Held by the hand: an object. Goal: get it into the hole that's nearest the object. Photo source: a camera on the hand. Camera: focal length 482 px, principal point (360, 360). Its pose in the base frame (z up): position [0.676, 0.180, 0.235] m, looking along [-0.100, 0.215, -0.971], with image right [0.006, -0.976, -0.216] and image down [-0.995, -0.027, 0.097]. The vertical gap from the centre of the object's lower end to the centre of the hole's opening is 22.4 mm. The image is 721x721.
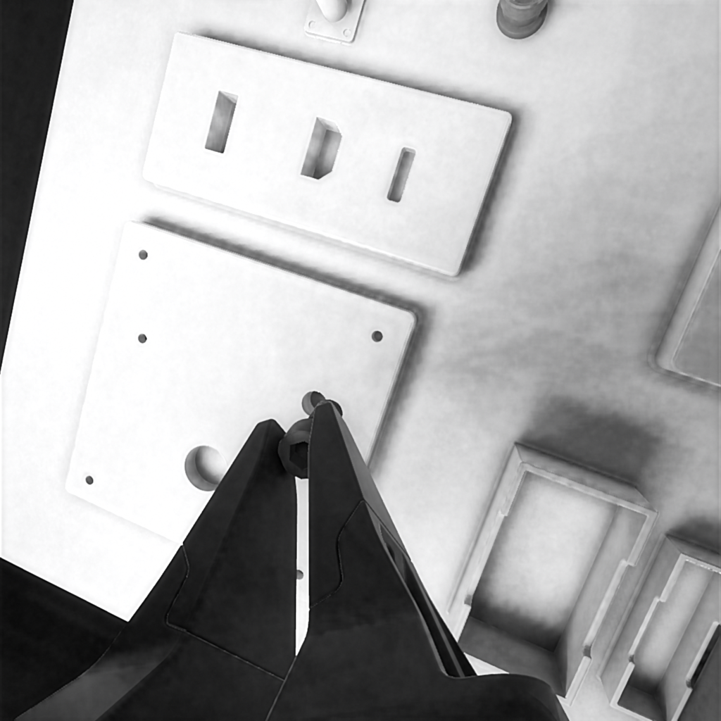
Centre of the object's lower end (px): (329, 411)
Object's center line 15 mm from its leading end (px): (316, 432)
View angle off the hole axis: 21°
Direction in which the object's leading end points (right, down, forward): [0.15, -0.26, 0.95]
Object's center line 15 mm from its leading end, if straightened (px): (313, 423)
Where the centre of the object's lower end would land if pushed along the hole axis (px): (347, 398)
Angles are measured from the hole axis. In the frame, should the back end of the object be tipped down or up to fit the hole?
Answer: up
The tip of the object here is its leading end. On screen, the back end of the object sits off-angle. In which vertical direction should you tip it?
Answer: Up
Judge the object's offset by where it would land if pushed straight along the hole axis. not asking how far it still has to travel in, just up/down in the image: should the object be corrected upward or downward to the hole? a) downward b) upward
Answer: a
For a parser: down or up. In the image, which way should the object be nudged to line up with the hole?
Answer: down
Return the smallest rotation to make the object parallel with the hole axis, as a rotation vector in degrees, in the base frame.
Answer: [-4, 10, 0]
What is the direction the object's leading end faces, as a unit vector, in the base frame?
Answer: [0.17, 0.06, -0.98]
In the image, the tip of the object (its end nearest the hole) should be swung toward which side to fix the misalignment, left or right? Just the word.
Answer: right
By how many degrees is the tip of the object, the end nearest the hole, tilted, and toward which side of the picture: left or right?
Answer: 4° to the left
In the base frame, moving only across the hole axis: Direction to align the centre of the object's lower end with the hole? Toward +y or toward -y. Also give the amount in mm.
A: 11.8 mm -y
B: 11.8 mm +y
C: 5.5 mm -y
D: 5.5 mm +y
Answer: B
